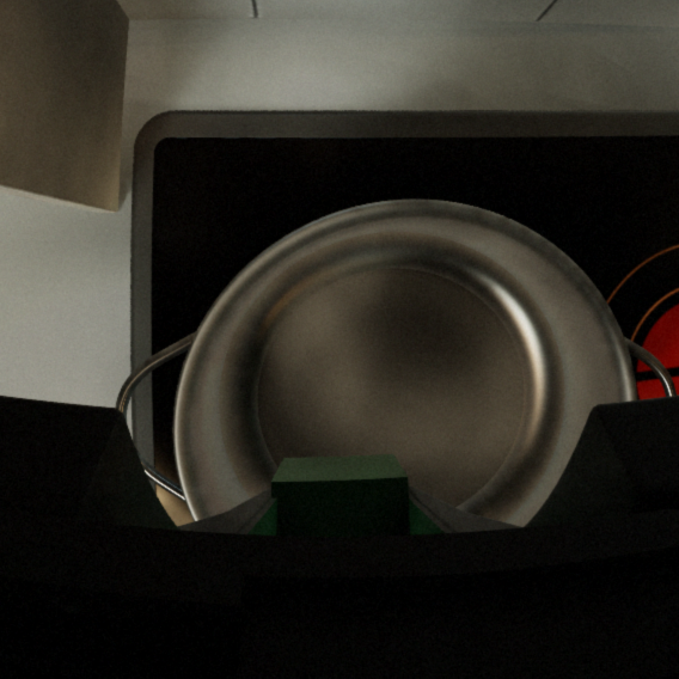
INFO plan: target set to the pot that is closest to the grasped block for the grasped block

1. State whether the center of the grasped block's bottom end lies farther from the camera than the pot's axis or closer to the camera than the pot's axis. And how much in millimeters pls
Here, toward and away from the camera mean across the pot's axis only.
Farther, 15.8 mm
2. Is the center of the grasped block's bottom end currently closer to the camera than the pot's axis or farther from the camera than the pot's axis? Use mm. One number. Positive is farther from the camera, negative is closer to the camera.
15.8
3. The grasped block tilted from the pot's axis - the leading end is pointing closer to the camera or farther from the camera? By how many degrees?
Farther, 8°
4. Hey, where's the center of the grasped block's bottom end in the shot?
(341, 528)
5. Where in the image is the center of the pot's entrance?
(415, 437)
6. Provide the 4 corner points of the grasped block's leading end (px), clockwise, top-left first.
(283, 457), (393, 453), (398, 595), (290, 599)
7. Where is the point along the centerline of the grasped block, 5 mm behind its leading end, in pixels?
(341, 533)
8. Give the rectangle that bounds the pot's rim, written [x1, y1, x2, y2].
[184, 210, 627, 634]
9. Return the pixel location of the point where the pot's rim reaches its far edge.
(470, 624)
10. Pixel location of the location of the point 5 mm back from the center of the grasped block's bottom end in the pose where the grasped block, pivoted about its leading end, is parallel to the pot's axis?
(342, 535)
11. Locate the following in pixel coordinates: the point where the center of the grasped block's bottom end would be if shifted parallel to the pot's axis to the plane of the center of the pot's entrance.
(340, 518)
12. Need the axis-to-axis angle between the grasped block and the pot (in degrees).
8°
